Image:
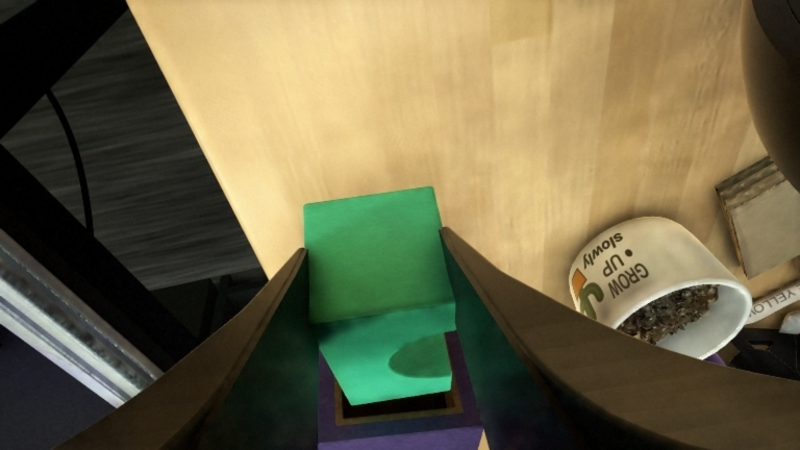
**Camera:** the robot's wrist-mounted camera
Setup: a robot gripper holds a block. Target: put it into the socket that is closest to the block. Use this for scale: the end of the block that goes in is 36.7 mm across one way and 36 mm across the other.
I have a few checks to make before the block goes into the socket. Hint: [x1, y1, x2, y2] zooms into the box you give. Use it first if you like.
[240, 80, 610, 450]
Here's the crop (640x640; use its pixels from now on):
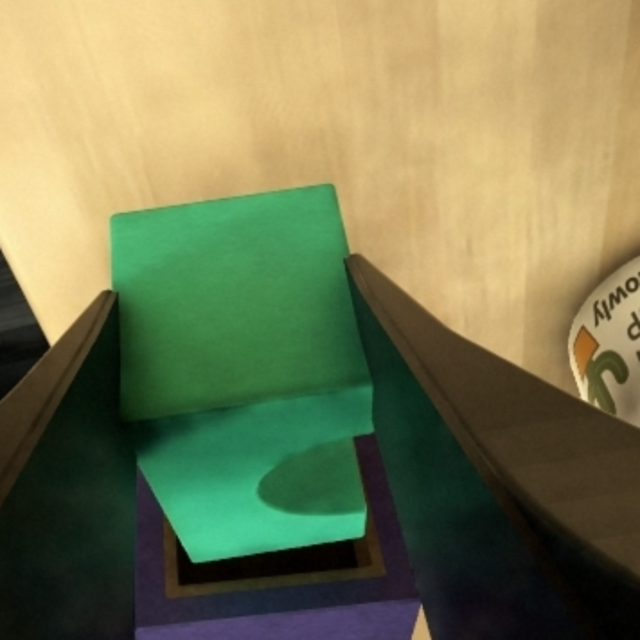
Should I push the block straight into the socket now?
No. Tilt the block's back end 4.6 deg right and 16.1 deg away from the camera, pivoting on its leading end. Then push it straight in.
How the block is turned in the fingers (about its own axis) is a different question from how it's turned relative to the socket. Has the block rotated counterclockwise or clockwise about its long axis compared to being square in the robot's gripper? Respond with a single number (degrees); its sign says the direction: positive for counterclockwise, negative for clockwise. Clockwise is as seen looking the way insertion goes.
+0.4
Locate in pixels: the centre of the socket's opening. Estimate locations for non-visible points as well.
(265, 492)
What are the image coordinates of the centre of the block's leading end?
(267, 468)
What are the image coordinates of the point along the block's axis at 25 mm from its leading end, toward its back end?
(259, 423)
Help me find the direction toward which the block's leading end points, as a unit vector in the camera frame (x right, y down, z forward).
[0.06, 0.56, 0.82]
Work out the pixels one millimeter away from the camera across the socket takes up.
3.8
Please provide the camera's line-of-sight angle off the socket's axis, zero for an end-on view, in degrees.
34.1
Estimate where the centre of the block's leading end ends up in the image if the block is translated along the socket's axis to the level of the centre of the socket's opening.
(266, 493)
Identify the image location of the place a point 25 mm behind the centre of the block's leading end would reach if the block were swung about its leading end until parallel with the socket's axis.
(271, 393)
